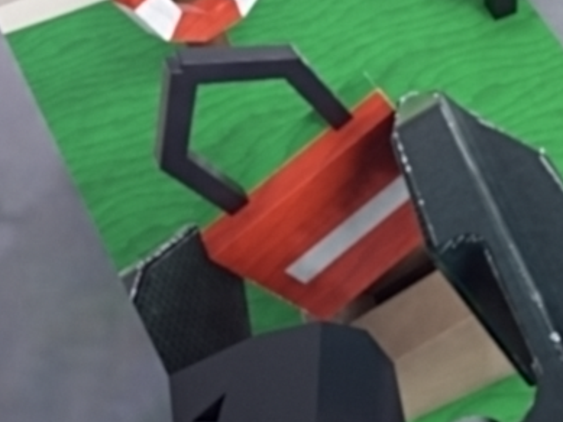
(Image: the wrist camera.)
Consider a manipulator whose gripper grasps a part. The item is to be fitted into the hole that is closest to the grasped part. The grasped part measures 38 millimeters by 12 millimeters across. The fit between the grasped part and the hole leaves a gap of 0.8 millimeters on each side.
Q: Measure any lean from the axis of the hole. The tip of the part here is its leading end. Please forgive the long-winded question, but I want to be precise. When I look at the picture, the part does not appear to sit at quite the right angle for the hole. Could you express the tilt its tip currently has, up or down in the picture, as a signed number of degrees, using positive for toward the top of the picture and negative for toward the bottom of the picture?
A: -5°
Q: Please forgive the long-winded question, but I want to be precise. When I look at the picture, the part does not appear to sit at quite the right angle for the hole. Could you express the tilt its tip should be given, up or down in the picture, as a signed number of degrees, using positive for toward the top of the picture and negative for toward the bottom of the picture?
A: +5°
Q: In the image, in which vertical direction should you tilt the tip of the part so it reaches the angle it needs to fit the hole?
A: Up
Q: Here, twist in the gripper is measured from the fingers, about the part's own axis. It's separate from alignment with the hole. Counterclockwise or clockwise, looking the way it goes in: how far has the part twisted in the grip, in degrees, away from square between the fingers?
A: counterclockwise, 12 degrees
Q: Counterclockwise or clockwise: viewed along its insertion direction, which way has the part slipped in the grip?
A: It has slipped counterclockwise in the grip.
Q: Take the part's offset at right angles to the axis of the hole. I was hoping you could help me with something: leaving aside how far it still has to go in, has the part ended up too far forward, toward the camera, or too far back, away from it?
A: forward
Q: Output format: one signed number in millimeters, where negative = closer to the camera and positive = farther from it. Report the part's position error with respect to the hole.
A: -0.8
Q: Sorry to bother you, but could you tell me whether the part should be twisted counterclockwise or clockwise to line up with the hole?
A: Clockwise
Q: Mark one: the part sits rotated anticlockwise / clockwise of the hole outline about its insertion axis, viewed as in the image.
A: anticlockwise
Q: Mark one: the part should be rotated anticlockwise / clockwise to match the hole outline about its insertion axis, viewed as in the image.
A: clockwise
